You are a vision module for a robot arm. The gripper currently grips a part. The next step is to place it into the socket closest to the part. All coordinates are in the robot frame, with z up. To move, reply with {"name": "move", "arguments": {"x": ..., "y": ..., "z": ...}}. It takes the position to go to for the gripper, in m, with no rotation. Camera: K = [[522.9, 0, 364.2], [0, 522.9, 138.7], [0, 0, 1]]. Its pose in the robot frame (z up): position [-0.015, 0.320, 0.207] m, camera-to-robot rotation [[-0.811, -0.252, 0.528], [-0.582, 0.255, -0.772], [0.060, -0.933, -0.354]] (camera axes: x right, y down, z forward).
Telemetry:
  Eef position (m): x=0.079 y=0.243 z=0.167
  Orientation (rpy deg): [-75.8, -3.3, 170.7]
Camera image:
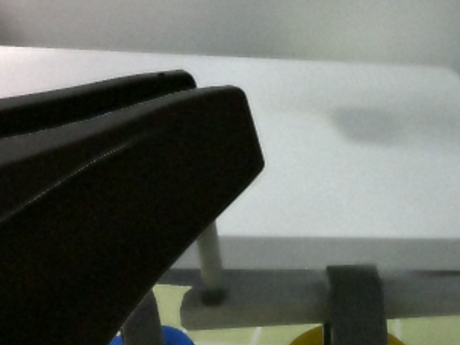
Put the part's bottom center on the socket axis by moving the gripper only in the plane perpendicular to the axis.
{"name": "move", "arguments": {"x": 0.079, "y": 0.244, "z": 0.167}}
